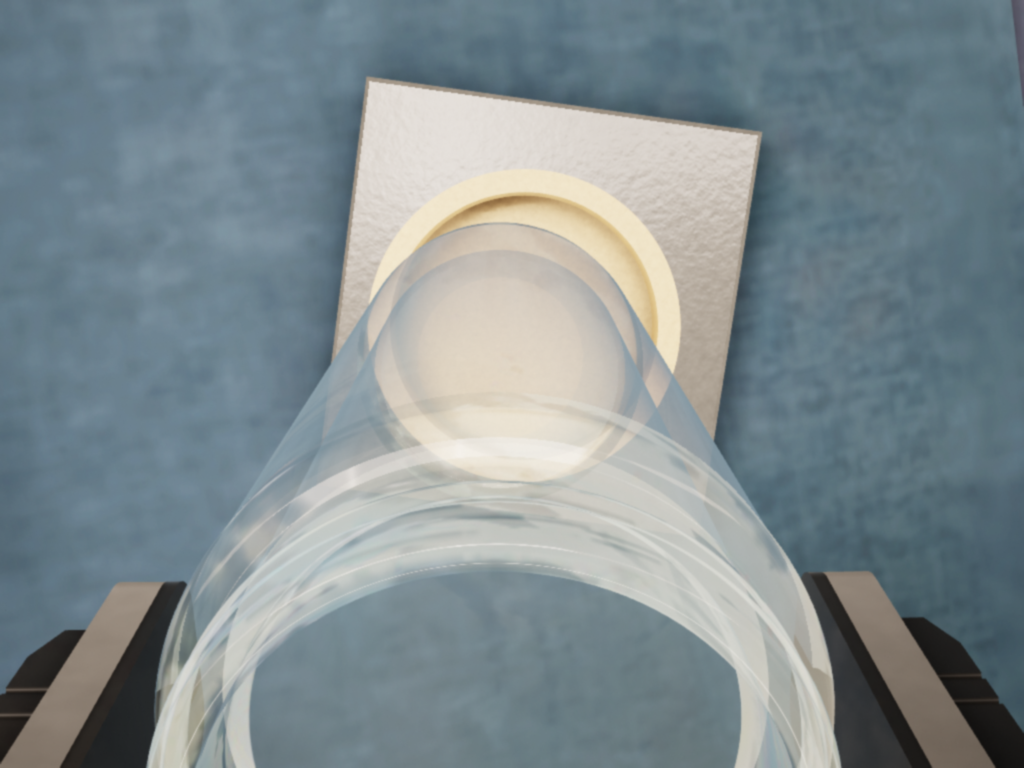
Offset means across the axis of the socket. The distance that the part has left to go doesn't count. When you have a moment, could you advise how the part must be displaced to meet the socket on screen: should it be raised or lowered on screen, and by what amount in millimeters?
Raised, 6.9 mm
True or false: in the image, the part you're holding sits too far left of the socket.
True
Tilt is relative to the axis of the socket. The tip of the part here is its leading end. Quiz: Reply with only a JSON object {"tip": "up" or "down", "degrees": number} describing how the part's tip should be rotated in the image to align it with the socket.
{"tip": "down", "degrees": 9}
